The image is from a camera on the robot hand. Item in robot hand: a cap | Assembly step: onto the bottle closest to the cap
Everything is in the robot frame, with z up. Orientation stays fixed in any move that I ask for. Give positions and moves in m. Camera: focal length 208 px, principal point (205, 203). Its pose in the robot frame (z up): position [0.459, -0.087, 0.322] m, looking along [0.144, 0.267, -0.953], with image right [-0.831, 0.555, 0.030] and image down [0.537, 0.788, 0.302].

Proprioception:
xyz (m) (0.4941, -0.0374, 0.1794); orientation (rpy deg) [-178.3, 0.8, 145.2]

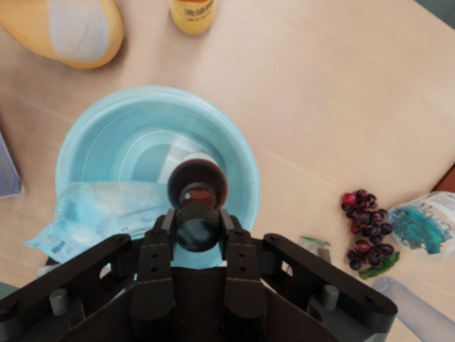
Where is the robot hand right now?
(0.4941, -0.0374, 0.1794)
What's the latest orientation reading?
[-178.3, 0.8, 145.2]
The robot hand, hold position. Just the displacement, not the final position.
(0.0000, 0.0000, 0.0000)
